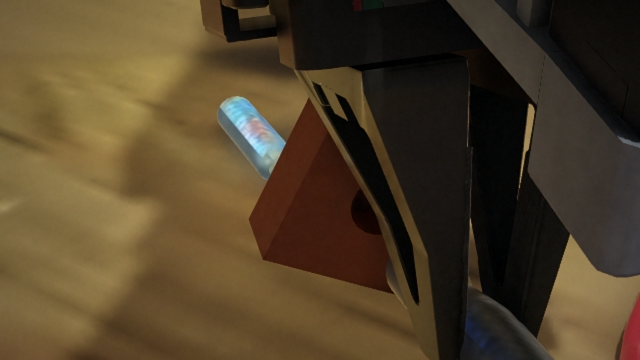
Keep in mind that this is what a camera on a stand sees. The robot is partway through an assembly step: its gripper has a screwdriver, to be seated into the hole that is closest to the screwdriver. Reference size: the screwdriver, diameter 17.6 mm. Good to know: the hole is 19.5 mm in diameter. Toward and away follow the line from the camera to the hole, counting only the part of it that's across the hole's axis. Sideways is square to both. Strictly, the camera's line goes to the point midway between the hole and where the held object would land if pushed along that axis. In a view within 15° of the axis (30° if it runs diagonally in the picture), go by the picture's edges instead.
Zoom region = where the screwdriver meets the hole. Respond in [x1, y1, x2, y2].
[290, 80, 570, 360]
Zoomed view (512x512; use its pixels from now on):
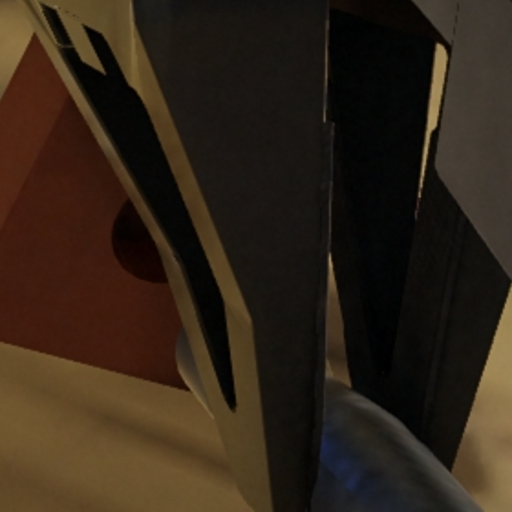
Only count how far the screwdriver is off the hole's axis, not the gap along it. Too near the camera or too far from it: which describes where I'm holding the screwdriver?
Too far from it.
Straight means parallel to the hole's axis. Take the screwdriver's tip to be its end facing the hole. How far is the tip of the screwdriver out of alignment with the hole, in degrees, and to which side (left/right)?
8 degrees, left
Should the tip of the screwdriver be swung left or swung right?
It should be swung right.
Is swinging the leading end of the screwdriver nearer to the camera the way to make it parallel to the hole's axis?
Yes
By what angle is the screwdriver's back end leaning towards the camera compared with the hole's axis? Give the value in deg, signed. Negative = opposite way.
+9
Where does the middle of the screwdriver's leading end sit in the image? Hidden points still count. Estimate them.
x=230, y=344
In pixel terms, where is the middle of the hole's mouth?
x=173, y=229
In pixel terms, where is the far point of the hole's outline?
x=197, y=273
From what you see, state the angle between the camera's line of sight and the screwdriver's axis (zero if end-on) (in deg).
32
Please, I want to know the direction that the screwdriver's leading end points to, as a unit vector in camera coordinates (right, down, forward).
[-0.29, -0.30, 0.91]
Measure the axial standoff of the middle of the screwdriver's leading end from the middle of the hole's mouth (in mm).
26.7
